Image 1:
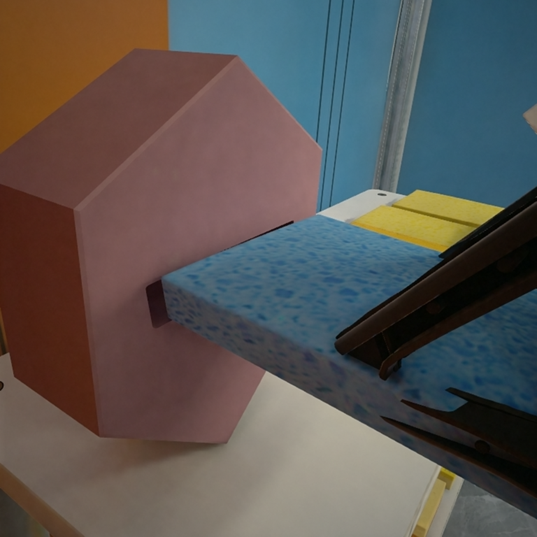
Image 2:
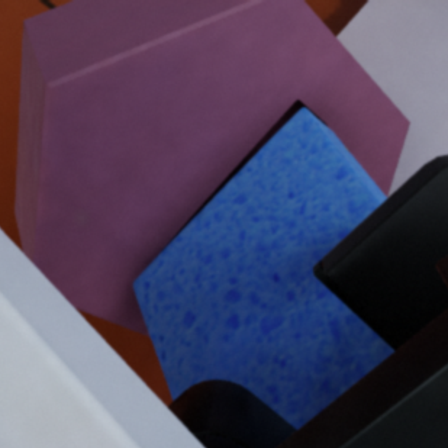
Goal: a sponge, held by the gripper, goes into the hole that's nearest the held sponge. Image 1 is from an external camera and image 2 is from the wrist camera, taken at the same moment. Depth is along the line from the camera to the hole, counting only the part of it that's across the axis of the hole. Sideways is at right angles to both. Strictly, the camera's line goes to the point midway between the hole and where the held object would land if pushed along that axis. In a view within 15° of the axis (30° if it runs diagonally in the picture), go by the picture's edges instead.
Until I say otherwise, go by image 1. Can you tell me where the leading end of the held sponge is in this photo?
(249, 257)

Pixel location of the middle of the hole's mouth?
(233, 267)

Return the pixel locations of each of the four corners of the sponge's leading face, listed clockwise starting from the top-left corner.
(161, 272), (314, 212), (310, 247), (162, 319)

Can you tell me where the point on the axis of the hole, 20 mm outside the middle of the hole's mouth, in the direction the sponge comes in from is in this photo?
(282, 284)

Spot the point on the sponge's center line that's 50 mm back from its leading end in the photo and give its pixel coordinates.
(389, 313)

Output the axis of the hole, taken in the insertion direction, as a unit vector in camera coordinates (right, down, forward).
[-0.82, -0.28, 0.50]

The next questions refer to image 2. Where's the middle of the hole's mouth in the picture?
(228, 204)

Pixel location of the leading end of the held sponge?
(225, 208)

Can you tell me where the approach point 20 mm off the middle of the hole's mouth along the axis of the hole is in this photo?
(252, 242)

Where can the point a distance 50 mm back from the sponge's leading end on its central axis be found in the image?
(288, 330)

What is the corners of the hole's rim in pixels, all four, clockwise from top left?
(298, 97), (328, 125), (170, 294), (135, 278)

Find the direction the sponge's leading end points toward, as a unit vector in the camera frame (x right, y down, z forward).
[-0.36, -0.69, 0.63]

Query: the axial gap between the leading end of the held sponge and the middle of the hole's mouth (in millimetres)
6.6 mm

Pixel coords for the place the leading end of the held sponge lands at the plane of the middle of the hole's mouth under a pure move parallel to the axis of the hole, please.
(218, 196)

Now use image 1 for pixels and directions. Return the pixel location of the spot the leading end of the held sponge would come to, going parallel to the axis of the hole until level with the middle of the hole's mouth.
(234, 252)

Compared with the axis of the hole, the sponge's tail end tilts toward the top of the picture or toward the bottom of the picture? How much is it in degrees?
down, 2.8°

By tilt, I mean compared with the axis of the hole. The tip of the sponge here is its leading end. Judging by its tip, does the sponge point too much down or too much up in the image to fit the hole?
up

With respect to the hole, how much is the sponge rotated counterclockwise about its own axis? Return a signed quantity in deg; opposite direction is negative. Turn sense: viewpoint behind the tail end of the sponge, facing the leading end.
0.7

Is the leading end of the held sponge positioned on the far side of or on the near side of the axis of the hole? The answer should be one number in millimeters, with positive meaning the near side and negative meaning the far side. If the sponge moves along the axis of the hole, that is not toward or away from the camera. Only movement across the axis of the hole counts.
2.2

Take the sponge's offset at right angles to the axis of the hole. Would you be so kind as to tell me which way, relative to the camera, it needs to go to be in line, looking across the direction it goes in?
Away from the camera

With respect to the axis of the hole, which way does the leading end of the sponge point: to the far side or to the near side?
far side

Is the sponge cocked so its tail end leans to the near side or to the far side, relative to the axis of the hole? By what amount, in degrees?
near side, 2.4°

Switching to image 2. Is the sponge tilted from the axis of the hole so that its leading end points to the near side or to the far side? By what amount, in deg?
near side, 2.4°

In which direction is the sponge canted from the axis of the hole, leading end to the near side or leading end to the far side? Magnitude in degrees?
near side, 2.4°

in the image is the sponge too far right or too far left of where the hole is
too far left

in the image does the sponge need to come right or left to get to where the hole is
right
